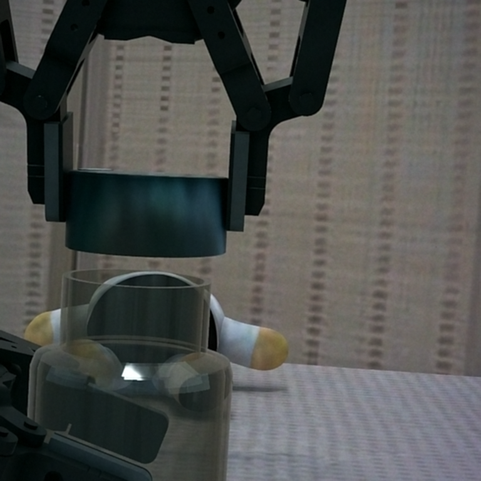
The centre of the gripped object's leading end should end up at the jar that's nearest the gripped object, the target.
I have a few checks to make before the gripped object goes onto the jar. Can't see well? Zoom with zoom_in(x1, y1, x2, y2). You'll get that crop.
zoom_in(50, 80, 320, 350)
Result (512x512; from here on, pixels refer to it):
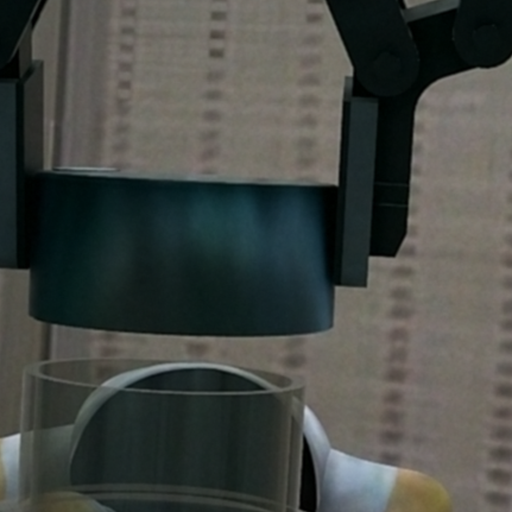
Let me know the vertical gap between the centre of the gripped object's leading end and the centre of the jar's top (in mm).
11
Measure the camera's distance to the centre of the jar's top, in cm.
39.6 cm
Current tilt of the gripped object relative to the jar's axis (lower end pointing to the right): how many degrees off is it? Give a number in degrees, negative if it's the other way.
+1
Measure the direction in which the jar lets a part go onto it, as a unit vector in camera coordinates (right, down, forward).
[-0.06, 0.99, 0.08]
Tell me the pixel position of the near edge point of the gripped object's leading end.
(181, 336)
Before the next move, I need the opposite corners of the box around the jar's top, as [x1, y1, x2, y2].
[23, 357, 306, 394]
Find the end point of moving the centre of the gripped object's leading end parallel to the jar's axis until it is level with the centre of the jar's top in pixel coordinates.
(178, 375)
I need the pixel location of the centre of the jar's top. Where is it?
(166, 374)
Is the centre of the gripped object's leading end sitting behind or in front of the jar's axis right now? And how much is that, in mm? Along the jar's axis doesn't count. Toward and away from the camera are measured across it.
1 mm behind
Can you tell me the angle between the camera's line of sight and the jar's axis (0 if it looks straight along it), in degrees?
83
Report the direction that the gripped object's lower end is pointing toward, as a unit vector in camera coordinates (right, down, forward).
[-0.05, 1.00, 0.08]
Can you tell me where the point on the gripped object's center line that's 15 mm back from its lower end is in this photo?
(184, 244)
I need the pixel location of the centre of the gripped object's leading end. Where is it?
(181, 320)
